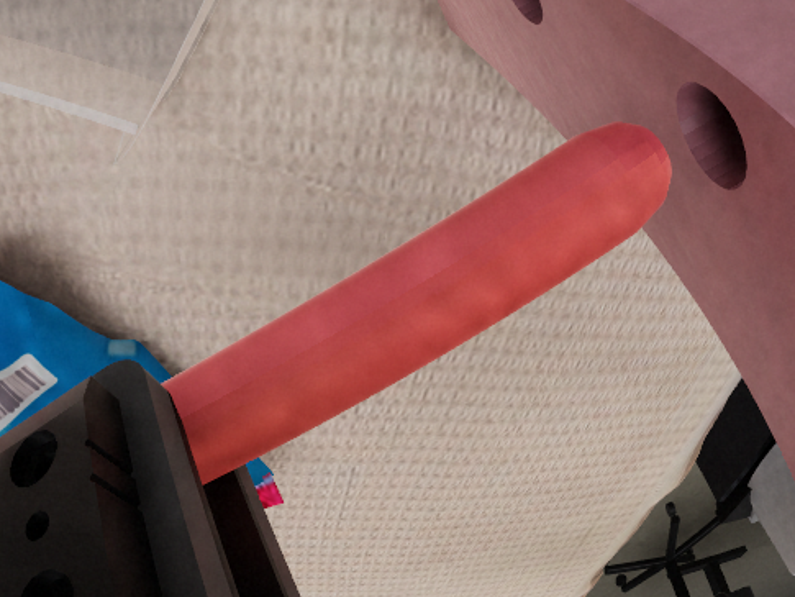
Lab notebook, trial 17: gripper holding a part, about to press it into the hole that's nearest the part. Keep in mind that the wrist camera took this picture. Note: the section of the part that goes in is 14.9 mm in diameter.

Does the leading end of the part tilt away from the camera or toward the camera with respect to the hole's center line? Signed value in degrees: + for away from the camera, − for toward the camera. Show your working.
If it were straight, the part would be seen about 65° from end-on
It's seen about 54° from end-on
Its rear end leans 65 - 54 = 11° toward the camera, so its leading end points away from the camera
Answer: 11

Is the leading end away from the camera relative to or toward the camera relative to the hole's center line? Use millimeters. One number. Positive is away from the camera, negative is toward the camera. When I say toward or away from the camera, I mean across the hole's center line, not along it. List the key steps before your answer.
Leading end at (648,156), hole at (710,136)
Gap along the axis ≈ 9.6 mm
Pushed straight in, it lands at (697,129)
Its miss has a component of 8.4 px away from the camera
Scale that way ≈ 3.3 px/mm
Offset = 8.4 / 3.3 = 2.5 mm
Answer: 2.5

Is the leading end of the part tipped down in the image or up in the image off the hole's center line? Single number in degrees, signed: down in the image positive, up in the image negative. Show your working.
Leading end at (648,156)
50 mm back along its center line: (341,341)
If it were straight, that would be at (338,317)
The difference has a component of 22.3 px down in the image
At about 7.72 px/mm, that's 22.3 / 7.72 = 2.9 mm
Its rear end leans asin(2.9 / 50) = 3° that way, so its leading end points up in the image
Answer: -3

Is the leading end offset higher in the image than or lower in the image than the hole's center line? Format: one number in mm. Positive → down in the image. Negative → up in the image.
-1.7
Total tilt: 11 degrees
